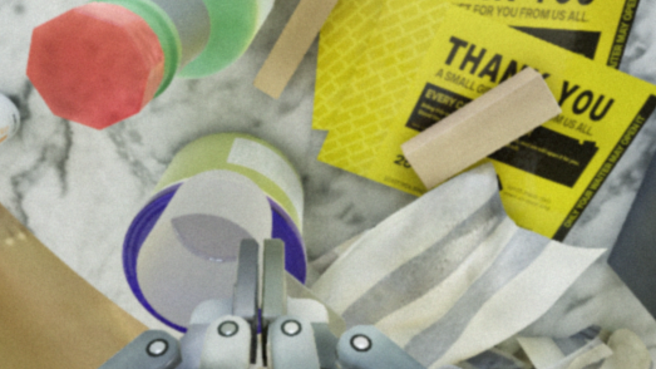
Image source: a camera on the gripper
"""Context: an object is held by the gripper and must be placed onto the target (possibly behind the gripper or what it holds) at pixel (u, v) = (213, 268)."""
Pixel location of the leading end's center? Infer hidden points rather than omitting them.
(221, 215)
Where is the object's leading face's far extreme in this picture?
(208, 258)
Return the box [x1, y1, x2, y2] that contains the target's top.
[121, 185, 306, 340]
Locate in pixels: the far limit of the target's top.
(193, 337)
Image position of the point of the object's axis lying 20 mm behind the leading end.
(214, 237)
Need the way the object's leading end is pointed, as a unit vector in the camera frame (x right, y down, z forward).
[0.03, -0.29, 0.96]
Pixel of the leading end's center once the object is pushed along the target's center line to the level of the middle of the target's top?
(223, 208)
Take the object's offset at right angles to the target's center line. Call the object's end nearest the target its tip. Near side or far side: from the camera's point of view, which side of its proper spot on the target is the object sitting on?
Near side
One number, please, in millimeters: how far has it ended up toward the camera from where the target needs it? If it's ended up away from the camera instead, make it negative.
+32 mm
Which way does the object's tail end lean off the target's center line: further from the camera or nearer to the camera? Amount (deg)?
nearer, 5 degrees
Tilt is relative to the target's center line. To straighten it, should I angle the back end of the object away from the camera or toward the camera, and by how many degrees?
Away from the camera, 5 degrees
